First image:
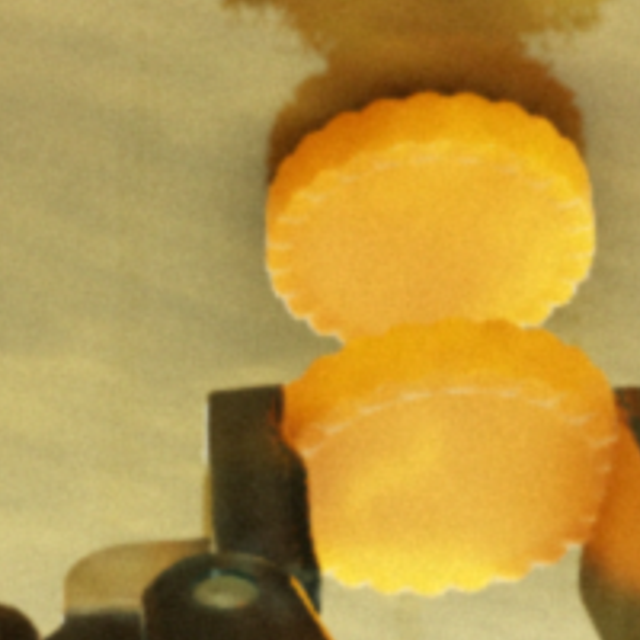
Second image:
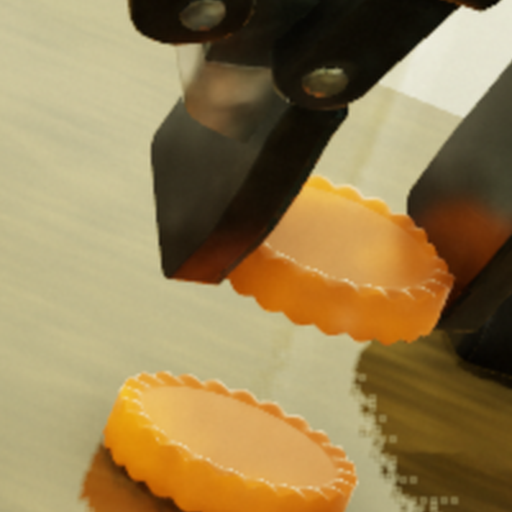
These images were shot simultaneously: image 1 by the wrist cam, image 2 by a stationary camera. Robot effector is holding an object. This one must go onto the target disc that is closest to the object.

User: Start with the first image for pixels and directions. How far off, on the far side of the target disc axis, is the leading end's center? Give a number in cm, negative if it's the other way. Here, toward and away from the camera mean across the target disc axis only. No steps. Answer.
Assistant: -0.2
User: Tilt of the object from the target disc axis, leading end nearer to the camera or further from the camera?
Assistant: further
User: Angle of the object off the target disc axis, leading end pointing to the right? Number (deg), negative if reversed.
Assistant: -4
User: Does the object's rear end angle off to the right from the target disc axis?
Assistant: yes
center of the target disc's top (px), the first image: (428, 258)
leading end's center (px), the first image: (436, 435)
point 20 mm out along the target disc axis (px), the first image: (436, 422)
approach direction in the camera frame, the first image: [0.07, -0.84, 0.54]
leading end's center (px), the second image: (314, 278)
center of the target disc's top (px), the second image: (240, 431)
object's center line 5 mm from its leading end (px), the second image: (328, 242)
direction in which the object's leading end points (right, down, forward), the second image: [-0.35, 0.84, 0.41]
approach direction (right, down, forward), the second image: [-0.38, 0.87, 0.31]
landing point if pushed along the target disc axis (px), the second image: (247, 438)
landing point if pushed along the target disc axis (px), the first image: (427, 246)
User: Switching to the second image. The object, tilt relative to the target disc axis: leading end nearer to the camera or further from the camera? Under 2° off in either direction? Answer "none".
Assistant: further
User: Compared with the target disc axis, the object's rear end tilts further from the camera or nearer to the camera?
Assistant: nearer
